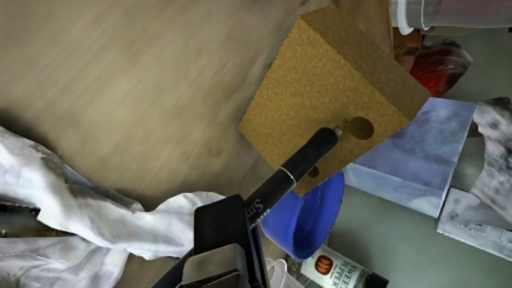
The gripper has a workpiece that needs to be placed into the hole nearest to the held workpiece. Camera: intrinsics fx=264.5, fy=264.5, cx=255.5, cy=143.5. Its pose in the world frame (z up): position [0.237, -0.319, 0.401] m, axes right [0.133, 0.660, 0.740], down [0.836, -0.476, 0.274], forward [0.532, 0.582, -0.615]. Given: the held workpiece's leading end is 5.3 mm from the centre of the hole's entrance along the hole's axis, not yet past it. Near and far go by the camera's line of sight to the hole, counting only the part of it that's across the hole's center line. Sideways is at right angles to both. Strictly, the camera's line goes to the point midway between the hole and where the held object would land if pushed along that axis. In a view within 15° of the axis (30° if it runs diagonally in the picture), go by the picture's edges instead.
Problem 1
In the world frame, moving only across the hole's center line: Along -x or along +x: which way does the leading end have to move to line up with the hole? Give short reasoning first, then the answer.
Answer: Move toward the bottom of the picture ≈ 8.8 mm, along [0.57, 0.00, 0.82]
Move to the far side ≈ 2.0 mm, along [0.82, 0.00, -0.57]
x: 8.8 × 0.57 + 2.0 × 0.82 = 6.7 mm
Answer: +x
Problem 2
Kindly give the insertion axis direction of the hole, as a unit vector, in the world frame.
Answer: [0.00, 1.00, 0.00]
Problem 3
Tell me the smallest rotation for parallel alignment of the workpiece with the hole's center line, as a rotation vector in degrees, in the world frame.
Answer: [-9, 0, -14]
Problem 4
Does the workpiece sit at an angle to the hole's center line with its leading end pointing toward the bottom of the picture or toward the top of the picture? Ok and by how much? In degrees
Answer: 0°
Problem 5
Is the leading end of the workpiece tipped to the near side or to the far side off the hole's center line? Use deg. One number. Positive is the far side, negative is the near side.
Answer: -16
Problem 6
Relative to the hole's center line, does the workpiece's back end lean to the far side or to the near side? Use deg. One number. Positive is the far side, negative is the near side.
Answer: 16
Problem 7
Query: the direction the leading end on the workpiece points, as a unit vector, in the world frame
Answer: [-0.23, 0.96, 0.15]
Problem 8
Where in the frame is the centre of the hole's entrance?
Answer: [360, 128]
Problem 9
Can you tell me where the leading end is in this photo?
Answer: [346, 119]
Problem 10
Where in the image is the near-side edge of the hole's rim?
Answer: [369, 120]
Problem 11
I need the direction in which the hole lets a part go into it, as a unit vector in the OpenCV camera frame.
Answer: [0.66, -0.48, 0.58]
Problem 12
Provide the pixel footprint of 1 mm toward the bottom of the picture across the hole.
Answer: 1.9
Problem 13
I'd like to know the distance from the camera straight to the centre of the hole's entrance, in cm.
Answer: 15.3 cm
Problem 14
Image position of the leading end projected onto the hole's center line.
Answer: [356, 132]
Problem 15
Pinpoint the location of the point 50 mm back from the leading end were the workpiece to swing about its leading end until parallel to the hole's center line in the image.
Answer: [291, 169]
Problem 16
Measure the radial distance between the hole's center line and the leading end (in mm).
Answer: 9.0 mm
